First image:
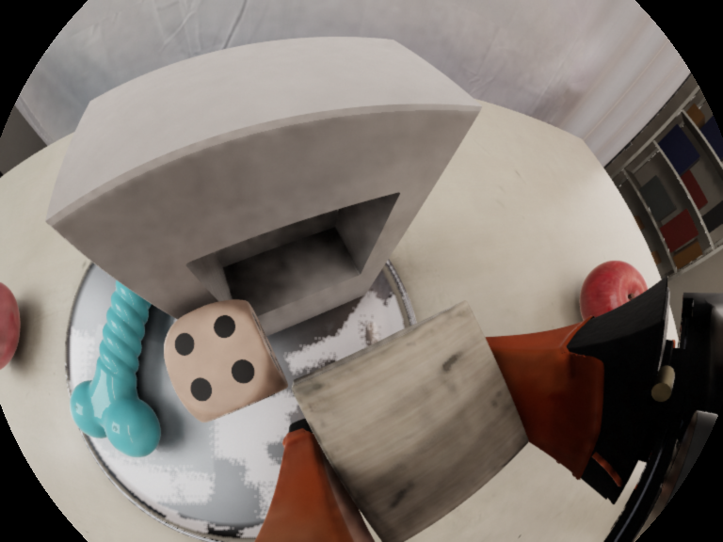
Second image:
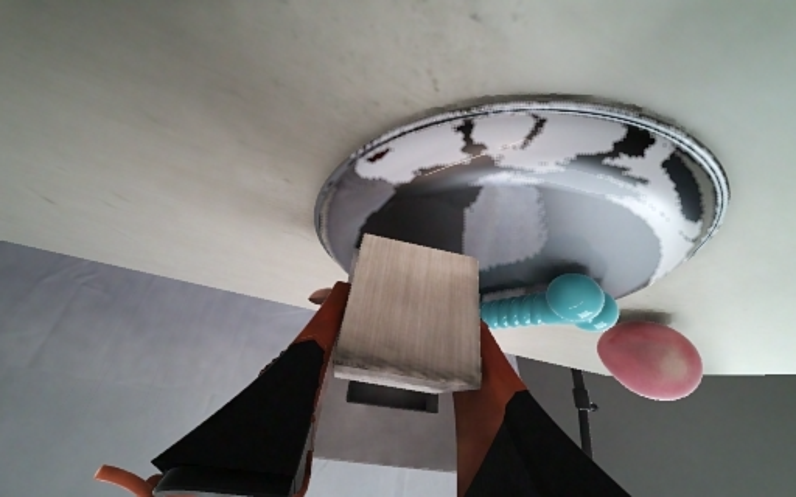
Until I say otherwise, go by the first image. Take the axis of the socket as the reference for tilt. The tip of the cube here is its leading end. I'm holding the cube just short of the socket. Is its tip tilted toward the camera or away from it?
Toward the camera.
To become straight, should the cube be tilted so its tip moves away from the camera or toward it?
It should be tilted so its tip moves away from the camera.
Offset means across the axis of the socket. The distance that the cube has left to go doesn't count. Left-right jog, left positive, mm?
6.8 mm
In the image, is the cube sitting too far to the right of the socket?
Yes
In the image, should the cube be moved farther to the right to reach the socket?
No
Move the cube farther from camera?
No
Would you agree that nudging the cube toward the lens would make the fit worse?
No
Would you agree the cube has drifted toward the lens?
No
